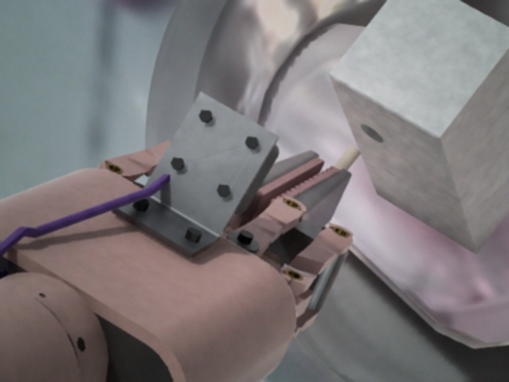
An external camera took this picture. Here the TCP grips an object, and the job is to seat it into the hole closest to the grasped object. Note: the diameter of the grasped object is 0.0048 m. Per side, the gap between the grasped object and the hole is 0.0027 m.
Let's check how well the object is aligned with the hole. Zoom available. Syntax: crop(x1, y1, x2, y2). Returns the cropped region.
crop(310, 90, 410, 190)
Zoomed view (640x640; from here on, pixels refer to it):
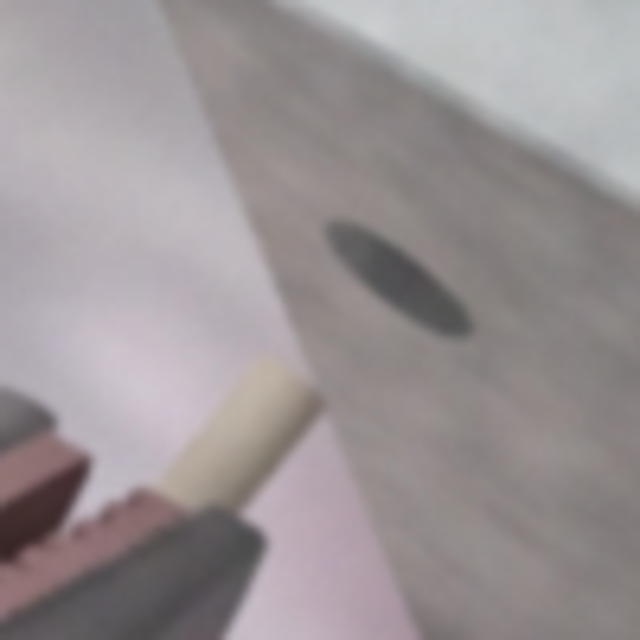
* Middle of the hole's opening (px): (397, 279)
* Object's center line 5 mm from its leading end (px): (237, 450)
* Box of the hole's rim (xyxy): [323, 220, 472, 338]
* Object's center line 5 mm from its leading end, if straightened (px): (238, 450)
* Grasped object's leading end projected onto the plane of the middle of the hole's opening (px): (355, 302)
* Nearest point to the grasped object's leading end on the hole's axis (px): (333, 361)
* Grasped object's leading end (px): (291, 382)
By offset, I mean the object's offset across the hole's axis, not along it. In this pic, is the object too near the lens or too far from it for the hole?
Too far
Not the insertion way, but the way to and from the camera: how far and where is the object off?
8.8 mm too far from the camera
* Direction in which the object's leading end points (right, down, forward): [0.61, -0.76, 0.22]
